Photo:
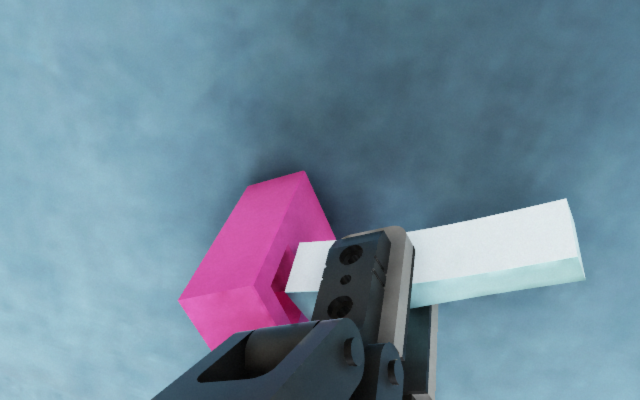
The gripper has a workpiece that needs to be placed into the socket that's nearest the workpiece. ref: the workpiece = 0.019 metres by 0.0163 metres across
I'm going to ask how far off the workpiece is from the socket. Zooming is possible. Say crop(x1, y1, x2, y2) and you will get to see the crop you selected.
crop(190, 80, 510, 400)
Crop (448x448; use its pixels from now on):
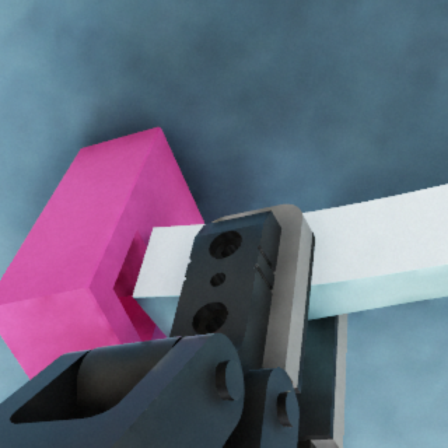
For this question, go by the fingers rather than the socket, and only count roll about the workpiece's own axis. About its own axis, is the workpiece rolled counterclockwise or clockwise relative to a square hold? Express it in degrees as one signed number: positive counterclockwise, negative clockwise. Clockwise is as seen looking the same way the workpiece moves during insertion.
0
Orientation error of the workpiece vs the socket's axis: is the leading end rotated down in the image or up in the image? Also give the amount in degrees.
0°
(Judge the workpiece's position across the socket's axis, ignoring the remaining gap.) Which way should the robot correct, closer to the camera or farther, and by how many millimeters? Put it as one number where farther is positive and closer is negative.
-6 mm
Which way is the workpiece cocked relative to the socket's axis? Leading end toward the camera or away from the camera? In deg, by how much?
Away, 7°
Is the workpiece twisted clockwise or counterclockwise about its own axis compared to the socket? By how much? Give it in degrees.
Counterclockwise, 11°
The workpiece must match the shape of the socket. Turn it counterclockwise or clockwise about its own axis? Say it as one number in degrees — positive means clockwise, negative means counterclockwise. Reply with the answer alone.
+11
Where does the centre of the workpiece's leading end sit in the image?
(162, 284)
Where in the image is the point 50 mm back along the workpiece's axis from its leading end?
(387, 242)
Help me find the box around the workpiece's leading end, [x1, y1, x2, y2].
[132, 227, 188, 342]
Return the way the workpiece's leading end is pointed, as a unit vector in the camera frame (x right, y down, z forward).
[-0.86, 0.23, 0.46]
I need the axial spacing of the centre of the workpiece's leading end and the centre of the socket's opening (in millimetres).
2 mm
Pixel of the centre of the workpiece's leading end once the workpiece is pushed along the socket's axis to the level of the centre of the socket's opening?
(154, 285)
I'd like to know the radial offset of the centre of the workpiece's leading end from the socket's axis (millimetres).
6 mm
